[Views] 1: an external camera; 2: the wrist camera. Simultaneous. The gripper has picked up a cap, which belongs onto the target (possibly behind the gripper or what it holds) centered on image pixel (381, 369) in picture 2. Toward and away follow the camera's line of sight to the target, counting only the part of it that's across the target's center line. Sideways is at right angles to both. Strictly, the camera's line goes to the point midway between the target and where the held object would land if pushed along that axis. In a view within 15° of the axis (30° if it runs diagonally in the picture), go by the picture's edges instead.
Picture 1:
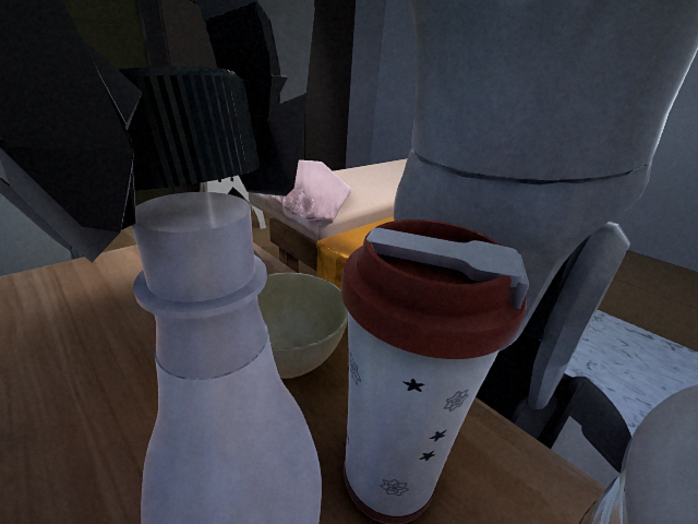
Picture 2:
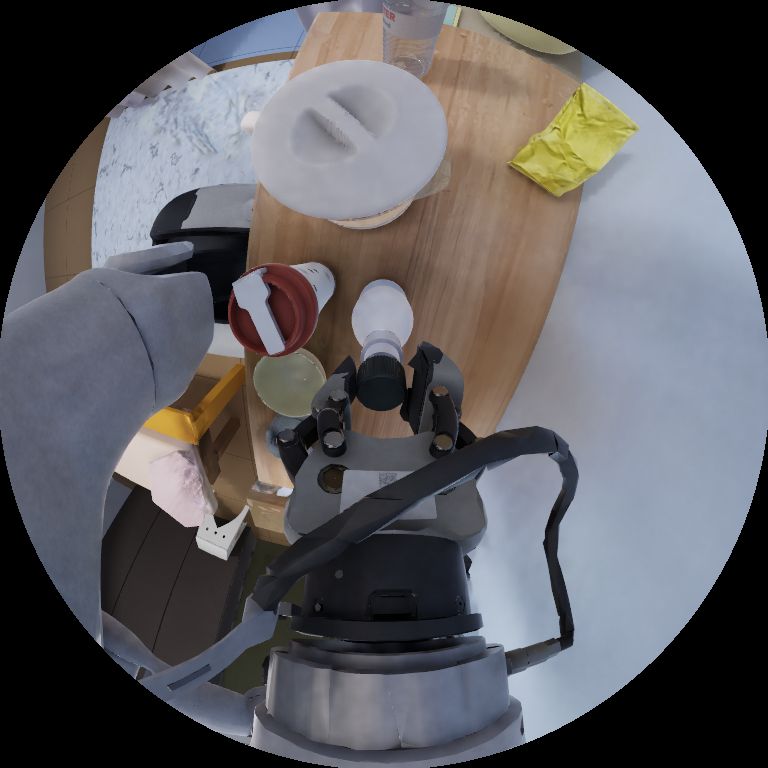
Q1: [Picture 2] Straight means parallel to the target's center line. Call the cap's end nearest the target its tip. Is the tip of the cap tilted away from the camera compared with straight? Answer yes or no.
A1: no

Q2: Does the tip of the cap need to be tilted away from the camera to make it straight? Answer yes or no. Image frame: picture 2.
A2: yes
